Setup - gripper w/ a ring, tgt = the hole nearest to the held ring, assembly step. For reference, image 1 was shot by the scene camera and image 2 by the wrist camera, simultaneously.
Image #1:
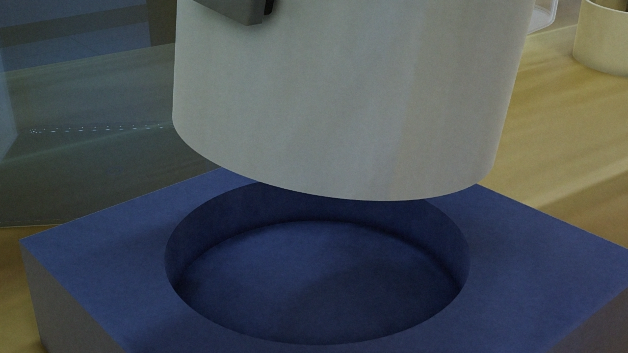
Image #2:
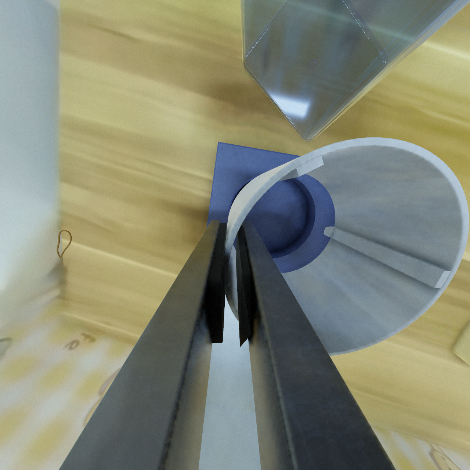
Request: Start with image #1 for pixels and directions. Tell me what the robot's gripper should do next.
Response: Tilt the ring's rear end 7° left, pivoting on its leading end. Move the ring 0.43 cm left and 0.12 cm to the near side. Then push it straight in.
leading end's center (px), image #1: (334, 125)
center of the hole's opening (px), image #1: (317, 244)
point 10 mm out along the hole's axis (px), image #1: (317, 213)
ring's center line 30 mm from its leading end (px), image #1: (351, 10)
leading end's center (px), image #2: (282, 227)
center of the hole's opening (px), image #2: (270, 218)
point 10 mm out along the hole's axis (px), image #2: (272, 219)
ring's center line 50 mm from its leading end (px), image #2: (321, 258)
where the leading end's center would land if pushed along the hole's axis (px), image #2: (273, 221)
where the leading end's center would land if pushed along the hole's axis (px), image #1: (332, 242)
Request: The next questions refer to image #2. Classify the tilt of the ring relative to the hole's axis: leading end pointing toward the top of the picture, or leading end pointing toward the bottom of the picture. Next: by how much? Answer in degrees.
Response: up, 4°
